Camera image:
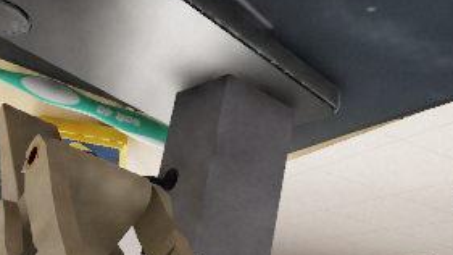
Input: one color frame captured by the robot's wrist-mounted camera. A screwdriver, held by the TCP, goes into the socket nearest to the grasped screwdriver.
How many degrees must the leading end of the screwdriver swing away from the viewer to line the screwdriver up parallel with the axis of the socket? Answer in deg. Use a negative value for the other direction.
-13

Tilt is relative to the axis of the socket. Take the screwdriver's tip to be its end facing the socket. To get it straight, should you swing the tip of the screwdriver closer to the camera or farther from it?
closer

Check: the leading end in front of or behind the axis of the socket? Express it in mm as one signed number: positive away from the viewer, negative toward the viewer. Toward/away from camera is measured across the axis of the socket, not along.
+2.6

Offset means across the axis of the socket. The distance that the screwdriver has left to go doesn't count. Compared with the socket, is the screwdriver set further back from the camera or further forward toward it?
Further back

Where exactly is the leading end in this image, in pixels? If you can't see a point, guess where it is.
(157, 188)

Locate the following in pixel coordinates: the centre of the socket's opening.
(170, 179)

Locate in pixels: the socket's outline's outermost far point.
(163, 177)

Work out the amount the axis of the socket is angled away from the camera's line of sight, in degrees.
55 degrees

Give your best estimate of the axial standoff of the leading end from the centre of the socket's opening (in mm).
2.4 mm

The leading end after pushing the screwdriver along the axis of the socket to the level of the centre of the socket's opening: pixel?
(162, 189)
